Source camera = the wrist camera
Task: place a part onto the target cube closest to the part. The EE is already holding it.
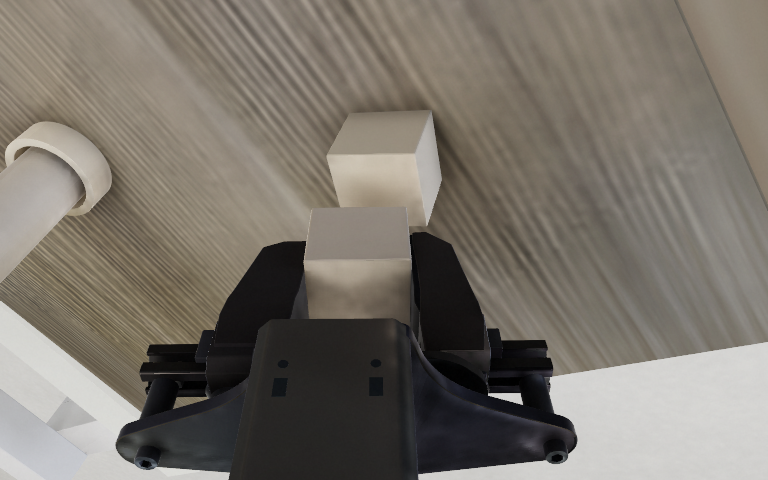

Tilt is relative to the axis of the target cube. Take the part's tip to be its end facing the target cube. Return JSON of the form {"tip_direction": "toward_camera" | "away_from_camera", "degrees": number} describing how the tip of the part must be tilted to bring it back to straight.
{"tip_direction": "toward_camera", "degrees": 13}
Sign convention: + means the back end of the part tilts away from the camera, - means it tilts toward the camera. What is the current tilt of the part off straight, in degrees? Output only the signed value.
-13
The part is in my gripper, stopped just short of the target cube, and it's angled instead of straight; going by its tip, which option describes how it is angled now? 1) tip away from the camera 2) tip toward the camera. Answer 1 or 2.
1
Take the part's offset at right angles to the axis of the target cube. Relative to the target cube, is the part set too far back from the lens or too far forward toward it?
Too far back from the lens, 5.6 mm.
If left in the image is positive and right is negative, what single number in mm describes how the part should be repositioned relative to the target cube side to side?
+1.9 mm
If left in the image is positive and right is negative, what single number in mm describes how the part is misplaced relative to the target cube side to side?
-1.9 mm
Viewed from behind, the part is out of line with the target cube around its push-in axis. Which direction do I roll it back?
Counterclockwise
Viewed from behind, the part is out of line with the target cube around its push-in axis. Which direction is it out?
Clockwise
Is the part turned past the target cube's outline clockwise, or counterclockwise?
clockwise
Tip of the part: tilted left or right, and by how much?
Left by 12°
